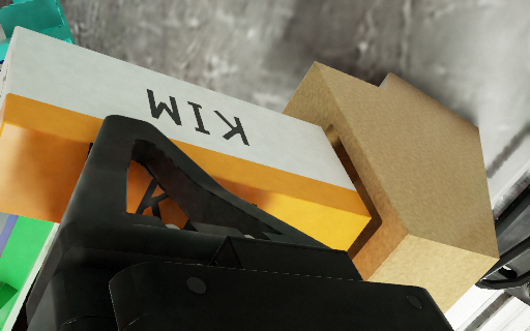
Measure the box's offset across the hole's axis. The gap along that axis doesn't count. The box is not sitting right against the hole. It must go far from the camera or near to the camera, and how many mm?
Near to the camera, by 2 mm.

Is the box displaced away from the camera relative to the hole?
Yes

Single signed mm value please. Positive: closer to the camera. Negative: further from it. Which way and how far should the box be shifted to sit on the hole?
2

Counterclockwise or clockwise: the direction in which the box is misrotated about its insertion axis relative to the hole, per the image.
counterclockwise

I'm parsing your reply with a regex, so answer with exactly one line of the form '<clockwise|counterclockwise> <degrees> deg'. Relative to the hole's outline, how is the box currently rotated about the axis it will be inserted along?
counterclockwise 2 deg
